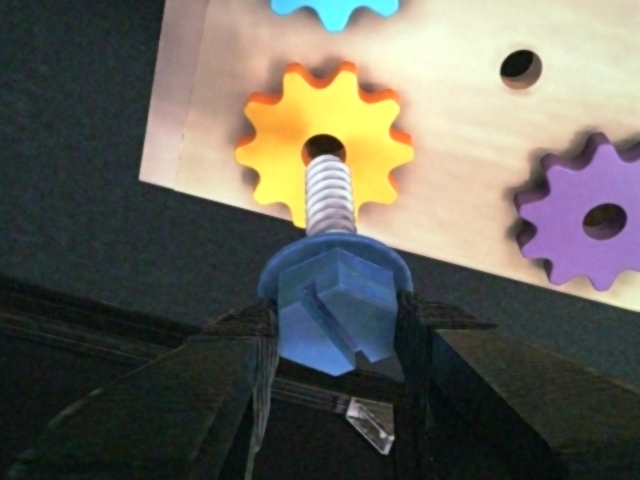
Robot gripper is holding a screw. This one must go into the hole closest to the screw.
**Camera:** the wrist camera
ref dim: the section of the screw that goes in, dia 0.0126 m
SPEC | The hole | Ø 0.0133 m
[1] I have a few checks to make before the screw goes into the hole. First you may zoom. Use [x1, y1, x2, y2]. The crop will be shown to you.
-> [200, 90, 430, 320]
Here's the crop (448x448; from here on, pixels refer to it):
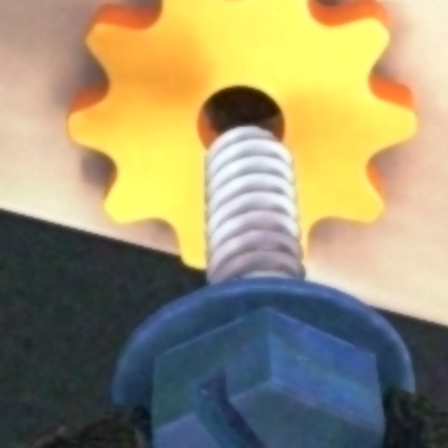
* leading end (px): [244, 157]
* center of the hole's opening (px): [240, 127]
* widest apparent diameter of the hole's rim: 87 px
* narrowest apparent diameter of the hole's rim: 80 px
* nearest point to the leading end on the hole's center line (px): [234, 184]
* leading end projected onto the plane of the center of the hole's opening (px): [249, 101]

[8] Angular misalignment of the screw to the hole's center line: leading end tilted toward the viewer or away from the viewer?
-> toward

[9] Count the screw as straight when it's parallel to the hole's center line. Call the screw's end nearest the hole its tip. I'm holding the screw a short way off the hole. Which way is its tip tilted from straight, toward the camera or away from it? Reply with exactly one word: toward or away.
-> toward

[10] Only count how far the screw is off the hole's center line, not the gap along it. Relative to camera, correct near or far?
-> Far

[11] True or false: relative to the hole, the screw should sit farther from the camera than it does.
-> True

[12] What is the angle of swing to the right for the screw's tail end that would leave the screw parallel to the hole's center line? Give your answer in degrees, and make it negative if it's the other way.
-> -4.8

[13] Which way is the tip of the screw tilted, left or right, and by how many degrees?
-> Left, 4.8 degrees
